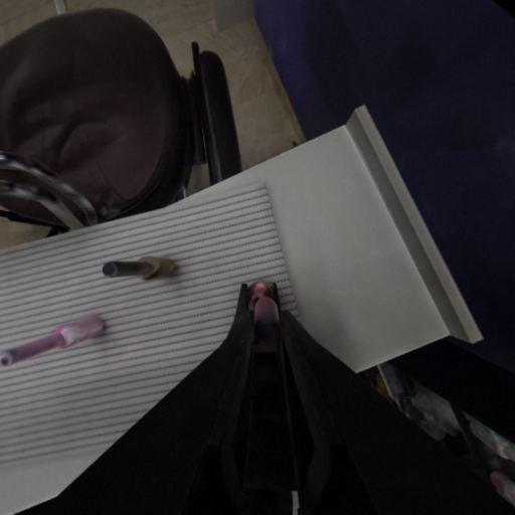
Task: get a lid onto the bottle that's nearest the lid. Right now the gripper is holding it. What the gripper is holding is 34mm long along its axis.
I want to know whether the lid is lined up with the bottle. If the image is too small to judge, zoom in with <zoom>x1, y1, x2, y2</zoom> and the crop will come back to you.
<zoom>230, 260, 340, 370</zoom>
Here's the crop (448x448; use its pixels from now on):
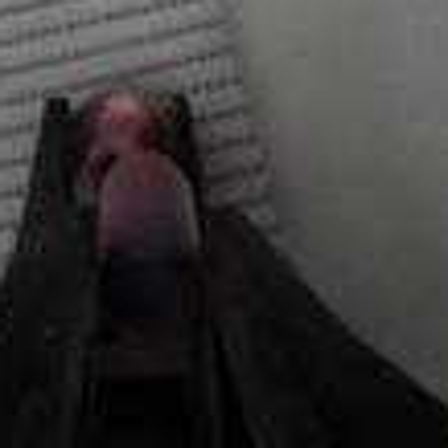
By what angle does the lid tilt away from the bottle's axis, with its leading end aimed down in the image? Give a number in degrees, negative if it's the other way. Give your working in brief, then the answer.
Leading end at [145, 192]
30 mm back along its center line: [150, 285]
If it were straight, that would be at [146, 251]
The difference has a component of 35.7 px down in the image
At about 7.38 px/mm, that's 35.7 / 7.38 = 4.8 mm
Its tail end leans asin(4.8 / 30) = 9° that way, so its leading end points up in the image
=> -9
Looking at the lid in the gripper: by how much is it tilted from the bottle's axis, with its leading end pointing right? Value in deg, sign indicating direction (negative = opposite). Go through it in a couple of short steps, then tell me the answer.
Leading end at [145, 192]
30 mm back along its center line: [150, 285]
If it were straight, that would be at [146, 251]
The difference has a component of 3.8 px right
At about 7.34 px/mm, that's 3.8 / 7.34 = 0.5 mm
Its tail end leans asin(0.5 / 30) = 1° that way, so its leading end points left
=> -1
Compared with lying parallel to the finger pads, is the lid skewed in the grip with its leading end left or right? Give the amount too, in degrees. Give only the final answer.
0°
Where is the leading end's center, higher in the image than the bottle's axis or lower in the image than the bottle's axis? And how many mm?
higher, 1.0 mm
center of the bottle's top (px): [110, 176]
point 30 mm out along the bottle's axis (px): [101, 222]
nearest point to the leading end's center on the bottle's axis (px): [106, 197]
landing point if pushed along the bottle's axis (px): [145, 172]
